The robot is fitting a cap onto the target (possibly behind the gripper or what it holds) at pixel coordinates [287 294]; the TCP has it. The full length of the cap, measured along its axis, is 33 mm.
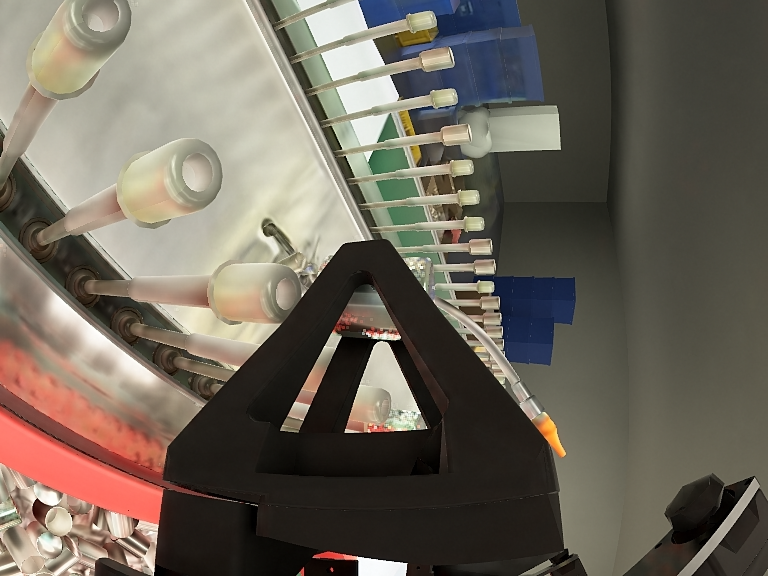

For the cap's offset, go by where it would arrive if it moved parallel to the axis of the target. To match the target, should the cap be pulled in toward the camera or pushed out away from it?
Pulled in

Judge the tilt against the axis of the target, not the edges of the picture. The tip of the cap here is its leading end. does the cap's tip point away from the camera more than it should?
no

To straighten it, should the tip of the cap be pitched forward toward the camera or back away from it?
The tip should be pitched back away from the camera.

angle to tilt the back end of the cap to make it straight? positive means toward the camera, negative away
+13°
